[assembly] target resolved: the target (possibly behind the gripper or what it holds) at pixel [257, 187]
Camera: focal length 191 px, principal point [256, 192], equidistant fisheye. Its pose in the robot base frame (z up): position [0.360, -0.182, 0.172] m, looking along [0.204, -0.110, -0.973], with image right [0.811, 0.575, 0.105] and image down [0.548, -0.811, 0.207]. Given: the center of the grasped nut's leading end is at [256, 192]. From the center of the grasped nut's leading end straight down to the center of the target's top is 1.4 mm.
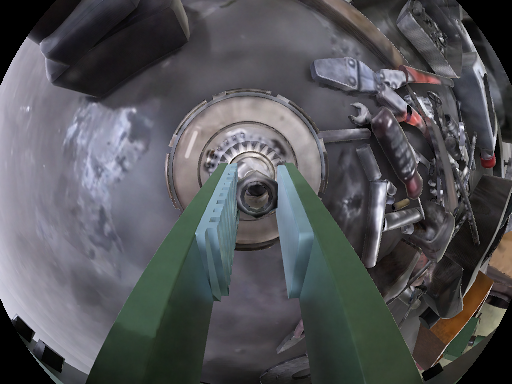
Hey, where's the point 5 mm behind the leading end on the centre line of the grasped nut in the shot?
[256, 194]
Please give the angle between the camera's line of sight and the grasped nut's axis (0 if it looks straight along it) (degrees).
12°
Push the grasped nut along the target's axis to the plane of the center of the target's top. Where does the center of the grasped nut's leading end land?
[256, 191]
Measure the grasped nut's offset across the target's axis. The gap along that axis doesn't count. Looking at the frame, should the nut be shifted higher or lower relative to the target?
Higher
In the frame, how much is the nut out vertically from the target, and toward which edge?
2 mm, toward the bottom edge
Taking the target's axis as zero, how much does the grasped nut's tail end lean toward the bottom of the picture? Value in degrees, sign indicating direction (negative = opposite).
0
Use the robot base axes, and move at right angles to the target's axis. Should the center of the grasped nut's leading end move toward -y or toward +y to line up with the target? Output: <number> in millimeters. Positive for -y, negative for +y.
-2
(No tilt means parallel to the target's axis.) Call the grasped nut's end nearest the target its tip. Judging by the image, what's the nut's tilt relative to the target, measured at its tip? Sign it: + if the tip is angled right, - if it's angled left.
7°
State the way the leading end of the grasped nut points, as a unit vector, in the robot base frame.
[0.09, 0.07, -0.99]
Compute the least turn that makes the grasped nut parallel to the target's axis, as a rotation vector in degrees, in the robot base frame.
[-4, 5, 0]
